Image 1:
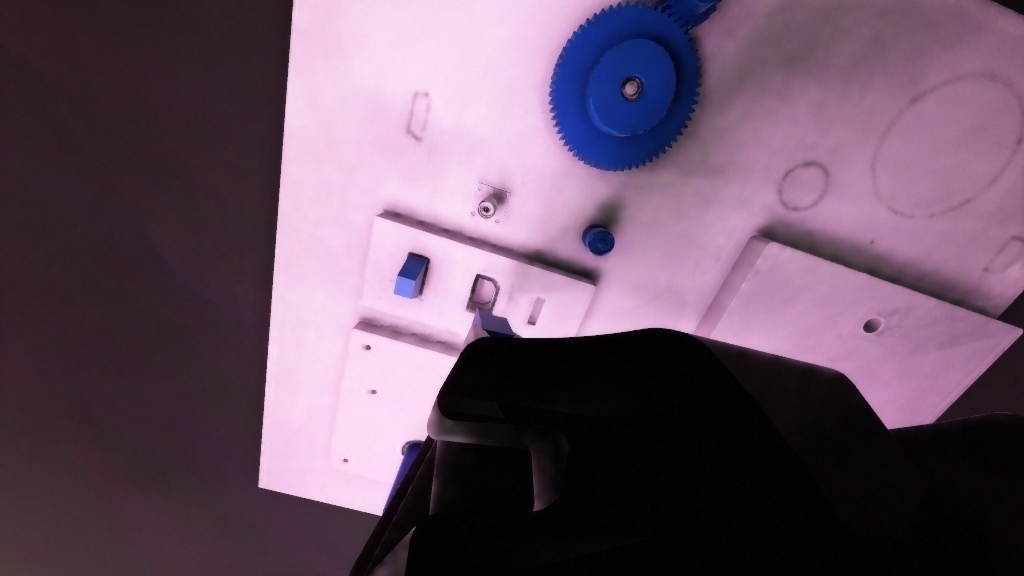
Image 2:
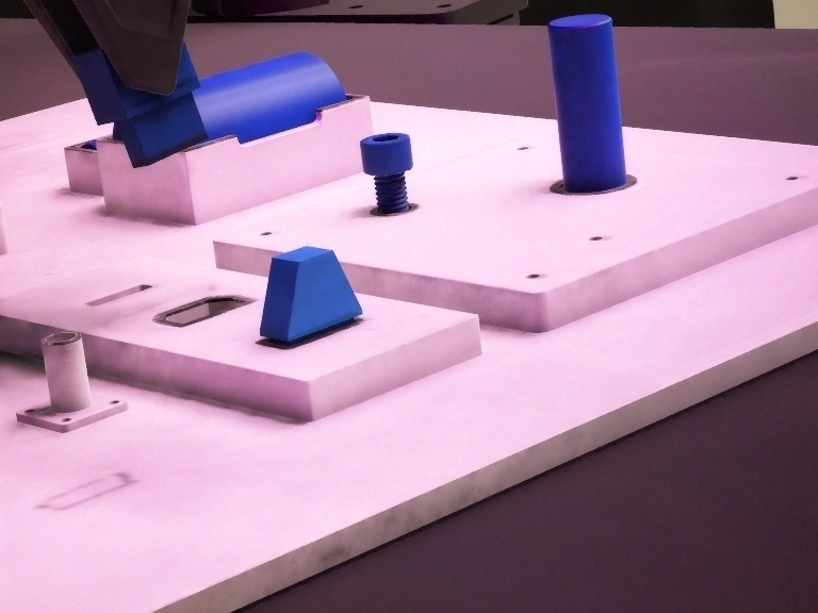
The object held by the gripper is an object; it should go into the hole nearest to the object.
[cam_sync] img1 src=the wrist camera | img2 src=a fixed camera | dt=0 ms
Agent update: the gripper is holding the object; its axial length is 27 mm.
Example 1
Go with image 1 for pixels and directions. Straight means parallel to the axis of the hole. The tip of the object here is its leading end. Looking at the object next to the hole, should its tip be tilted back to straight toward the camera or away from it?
Its tip should be tilted back toward the camera.

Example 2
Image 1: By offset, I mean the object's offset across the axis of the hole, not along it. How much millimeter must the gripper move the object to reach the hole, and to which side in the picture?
2.4 mm to the left

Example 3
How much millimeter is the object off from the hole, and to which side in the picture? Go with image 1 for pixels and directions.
2.4 mm to the right

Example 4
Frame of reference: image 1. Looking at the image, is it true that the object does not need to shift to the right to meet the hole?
Yes

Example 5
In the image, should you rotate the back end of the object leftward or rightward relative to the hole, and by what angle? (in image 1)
Leftward, 12°

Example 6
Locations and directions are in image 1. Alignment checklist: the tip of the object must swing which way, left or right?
right

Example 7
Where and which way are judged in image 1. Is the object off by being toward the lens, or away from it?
Toward the lens, 1.2 mm.

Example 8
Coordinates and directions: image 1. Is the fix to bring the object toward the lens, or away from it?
Away from the lens, 1.2 mm.

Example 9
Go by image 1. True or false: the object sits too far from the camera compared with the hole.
False
